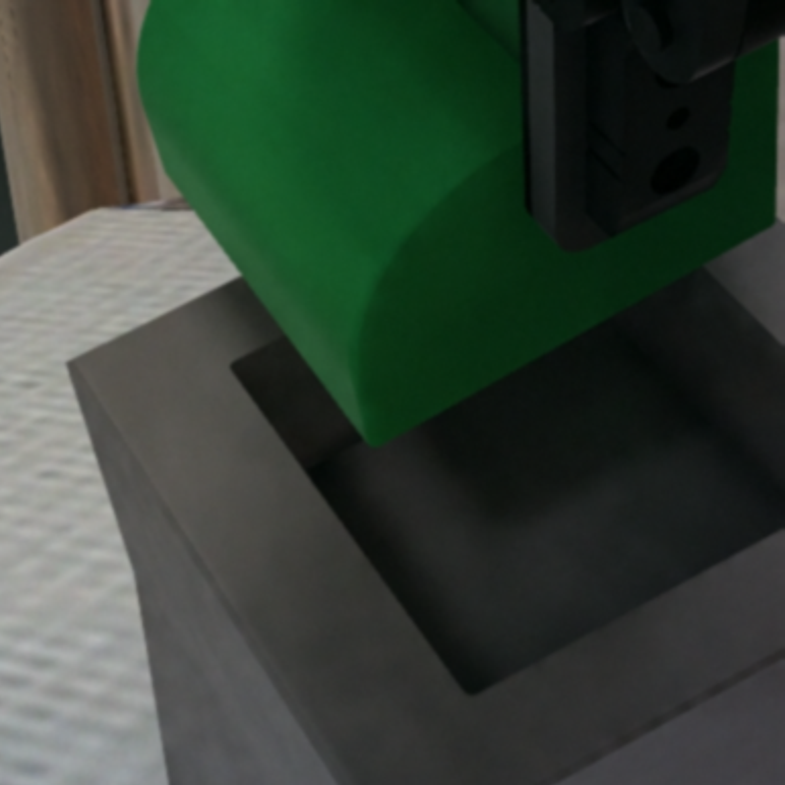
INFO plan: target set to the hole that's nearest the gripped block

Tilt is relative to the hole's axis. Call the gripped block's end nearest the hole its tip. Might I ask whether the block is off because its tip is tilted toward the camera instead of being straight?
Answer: No

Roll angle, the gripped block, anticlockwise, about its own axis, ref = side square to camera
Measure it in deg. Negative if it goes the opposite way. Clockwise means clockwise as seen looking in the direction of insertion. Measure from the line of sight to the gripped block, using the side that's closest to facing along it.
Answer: 24

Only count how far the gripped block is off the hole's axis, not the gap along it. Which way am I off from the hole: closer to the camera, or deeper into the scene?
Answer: Deeper into the scene.

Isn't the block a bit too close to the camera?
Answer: No

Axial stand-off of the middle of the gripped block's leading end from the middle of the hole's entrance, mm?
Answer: 9.2 mm

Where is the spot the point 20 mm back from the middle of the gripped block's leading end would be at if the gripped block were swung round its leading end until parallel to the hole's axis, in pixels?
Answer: [443, 86]

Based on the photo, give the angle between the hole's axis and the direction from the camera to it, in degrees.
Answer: 38

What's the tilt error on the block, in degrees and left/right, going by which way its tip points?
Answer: 3° right

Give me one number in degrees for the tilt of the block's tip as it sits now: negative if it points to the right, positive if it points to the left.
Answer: -3°

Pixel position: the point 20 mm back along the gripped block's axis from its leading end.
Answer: [435, 92]

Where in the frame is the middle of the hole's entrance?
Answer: [545, 411]

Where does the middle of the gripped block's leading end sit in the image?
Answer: [452, 193]

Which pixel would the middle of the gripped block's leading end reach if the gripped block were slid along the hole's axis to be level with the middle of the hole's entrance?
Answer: [456, 238]
